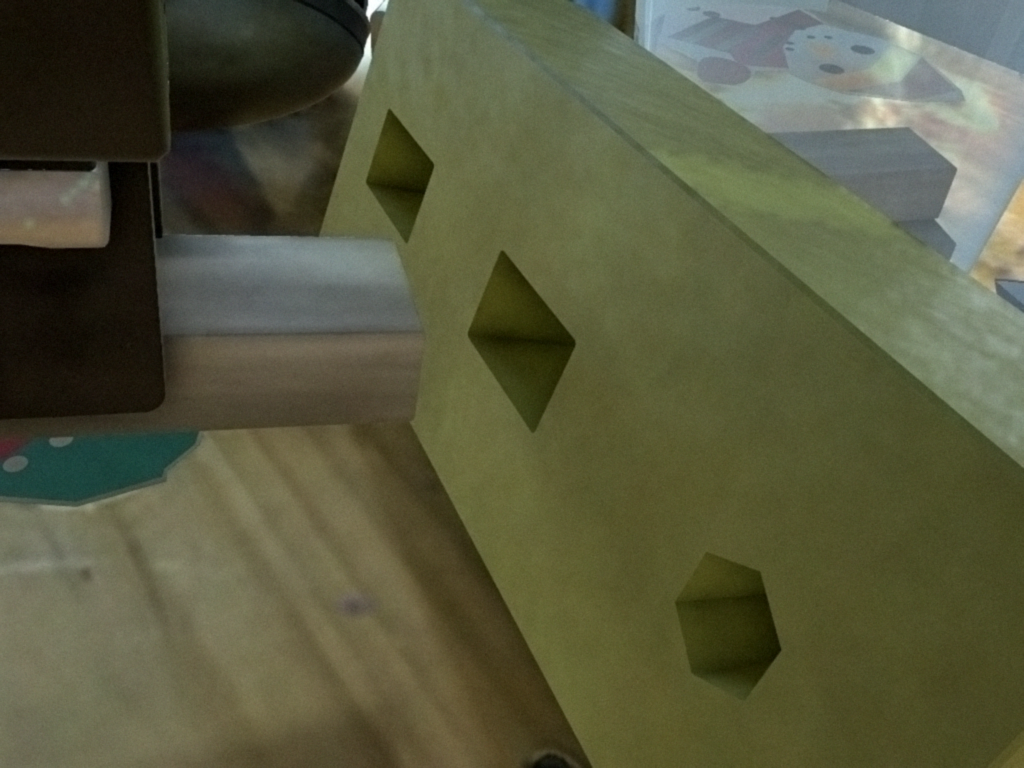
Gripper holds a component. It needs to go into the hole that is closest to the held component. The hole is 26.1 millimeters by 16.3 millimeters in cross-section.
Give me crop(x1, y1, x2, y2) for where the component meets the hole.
crop(40, 110, 610, 680)
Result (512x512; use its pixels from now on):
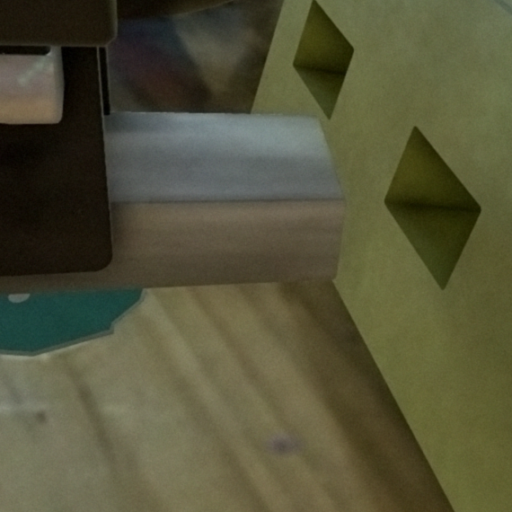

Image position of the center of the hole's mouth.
x=428, y=205

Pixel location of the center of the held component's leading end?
x=327, y=194

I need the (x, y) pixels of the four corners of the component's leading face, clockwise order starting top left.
x=317, y=113, x=348, y=200, x=337, y=281, x=309, y=189

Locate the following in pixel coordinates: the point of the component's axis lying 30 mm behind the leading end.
x=123, y=197

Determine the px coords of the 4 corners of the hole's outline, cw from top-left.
x=414, y=124, x=482, y=208, x=443, y=292, x=383, y=202

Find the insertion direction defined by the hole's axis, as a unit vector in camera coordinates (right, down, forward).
[0.84, 0.06, 0.53]

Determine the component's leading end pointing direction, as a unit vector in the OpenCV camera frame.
[0.95, -0.03, 0.32]

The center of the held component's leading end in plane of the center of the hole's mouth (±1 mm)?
No

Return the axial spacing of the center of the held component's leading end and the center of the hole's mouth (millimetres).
18.7 mm

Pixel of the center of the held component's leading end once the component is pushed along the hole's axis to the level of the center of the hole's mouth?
x=428, y=204

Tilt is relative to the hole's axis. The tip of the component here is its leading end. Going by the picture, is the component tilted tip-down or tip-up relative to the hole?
tip-up

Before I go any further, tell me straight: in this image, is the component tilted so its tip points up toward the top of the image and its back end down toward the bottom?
Yes

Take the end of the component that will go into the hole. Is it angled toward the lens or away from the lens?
Toward the lens

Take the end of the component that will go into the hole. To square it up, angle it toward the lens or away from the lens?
Away from the lens

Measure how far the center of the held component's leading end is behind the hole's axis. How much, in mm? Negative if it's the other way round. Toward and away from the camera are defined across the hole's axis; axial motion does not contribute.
+0.1

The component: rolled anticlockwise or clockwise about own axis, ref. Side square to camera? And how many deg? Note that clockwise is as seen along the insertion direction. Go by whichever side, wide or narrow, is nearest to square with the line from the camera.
Clockwise, 35 degrees

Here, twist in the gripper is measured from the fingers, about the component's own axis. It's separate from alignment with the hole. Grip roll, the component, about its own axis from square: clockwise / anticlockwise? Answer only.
Anticlockwise
